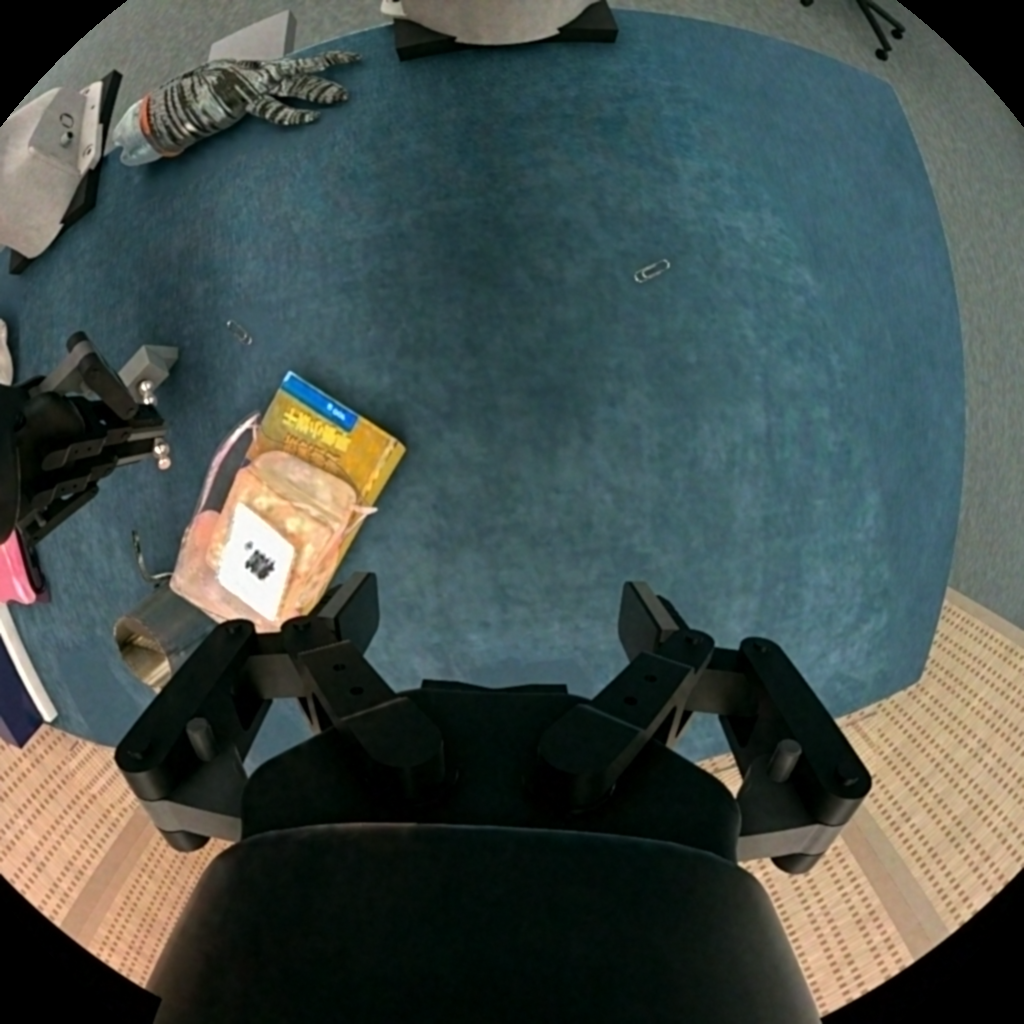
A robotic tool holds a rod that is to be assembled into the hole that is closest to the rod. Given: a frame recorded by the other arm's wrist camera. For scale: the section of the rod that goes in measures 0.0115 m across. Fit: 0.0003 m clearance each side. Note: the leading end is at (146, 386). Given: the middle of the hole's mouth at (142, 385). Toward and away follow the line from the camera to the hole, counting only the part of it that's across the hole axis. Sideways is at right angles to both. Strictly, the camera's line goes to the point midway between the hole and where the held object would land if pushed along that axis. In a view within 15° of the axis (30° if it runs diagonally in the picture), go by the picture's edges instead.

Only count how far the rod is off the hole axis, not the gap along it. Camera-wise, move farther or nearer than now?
Farther
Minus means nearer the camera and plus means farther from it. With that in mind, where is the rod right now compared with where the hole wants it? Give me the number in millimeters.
-4 mm
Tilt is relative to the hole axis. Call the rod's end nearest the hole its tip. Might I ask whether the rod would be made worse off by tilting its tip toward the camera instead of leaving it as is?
No
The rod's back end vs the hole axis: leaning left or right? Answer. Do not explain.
Left
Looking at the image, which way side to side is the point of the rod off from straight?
Right
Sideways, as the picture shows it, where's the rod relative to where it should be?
Too far right
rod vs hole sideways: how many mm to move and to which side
3 mm, left
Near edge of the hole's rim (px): (140, 380)
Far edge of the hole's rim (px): (144, 391)
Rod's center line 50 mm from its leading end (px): (156, 432)
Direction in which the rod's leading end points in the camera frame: [-0.60, -0.76, 0.23]
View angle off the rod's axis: 39°
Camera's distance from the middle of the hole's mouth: 36.7 cm
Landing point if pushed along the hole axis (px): (144, 380)
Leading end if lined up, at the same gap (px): (144, 391)
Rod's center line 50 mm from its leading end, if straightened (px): (163, 435)
